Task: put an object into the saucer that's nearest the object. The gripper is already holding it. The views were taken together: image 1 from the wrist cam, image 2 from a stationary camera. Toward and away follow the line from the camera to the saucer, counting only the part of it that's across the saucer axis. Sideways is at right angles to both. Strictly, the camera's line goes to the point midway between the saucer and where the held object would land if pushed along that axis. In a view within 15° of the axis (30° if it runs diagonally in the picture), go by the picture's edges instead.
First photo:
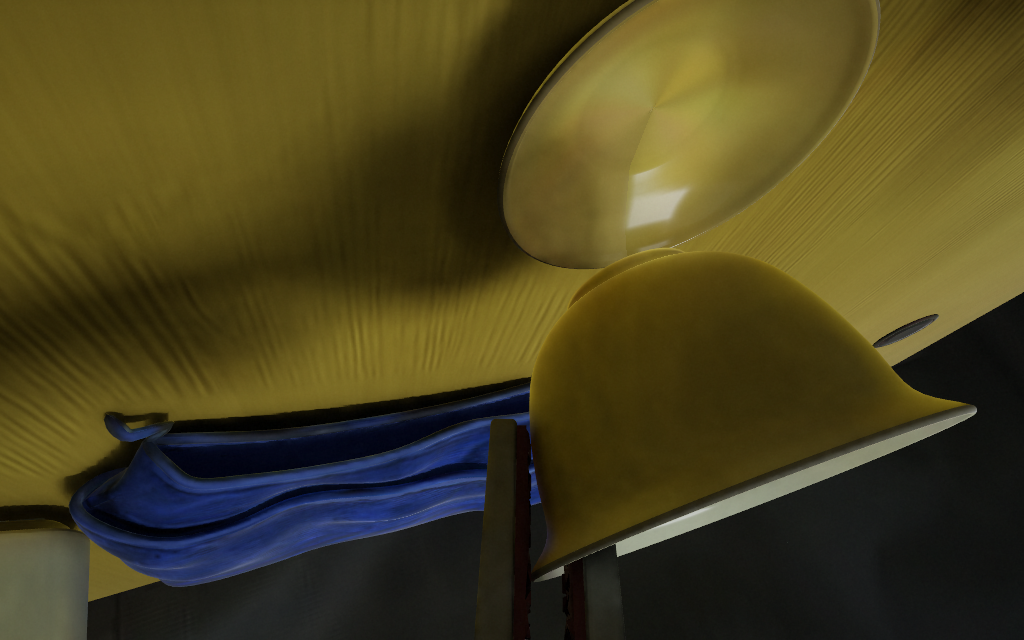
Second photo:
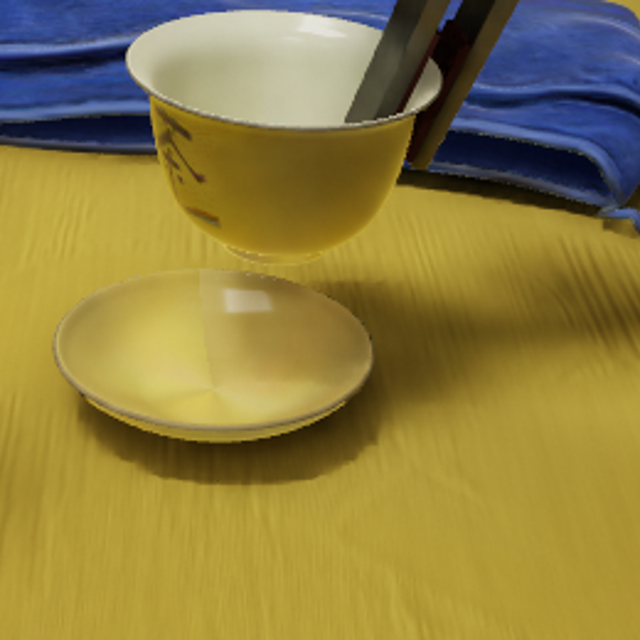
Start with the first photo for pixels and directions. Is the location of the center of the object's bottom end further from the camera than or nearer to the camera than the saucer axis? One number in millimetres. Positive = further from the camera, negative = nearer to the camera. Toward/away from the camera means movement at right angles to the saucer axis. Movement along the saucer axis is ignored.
4.2
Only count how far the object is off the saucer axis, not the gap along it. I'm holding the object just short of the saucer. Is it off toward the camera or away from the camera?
It's off away from the camera.
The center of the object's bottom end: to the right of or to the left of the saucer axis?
left
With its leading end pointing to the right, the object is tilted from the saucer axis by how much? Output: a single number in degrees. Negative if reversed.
0
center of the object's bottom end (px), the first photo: [628, 289]
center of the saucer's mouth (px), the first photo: [682, 153]
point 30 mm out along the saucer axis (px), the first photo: [742, 247]
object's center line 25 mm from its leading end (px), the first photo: [672, 376]
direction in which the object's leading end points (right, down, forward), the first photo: [-0.31, -0.84, 0.45]
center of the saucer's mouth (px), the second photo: [215, 341]
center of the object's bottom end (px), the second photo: [274, 240]
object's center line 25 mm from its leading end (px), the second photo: [279, 164]
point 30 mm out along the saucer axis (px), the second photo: [217, 251]
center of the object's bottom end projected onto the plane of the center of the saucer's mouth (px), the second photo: [271, 309]
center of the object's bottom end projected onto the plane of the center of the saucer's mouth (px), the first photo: [592, 218]
